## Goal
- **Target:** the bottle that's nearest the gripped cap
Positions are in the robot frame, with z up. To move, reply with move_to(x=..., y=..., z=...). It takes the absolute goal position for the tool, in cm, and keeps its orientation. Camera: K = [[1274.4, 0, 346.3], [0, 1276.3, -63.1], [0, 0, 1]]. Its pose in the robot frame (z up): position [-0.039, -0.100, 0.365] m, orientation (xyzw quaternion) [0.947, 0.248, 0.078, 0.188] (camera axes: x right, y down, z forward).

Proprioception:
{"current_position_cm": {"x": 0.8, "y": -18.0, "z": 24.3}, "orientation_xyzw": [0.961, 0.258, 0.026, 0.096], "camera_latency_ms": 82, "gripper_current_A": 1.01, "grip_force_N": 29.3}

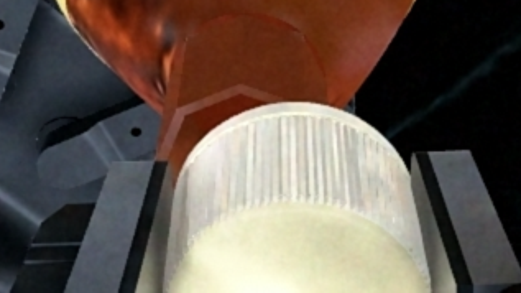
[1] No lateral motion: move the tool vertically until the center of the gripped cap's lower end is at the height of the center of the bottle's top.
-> move_to(x=0.8, y=-18.0, z=22.6)
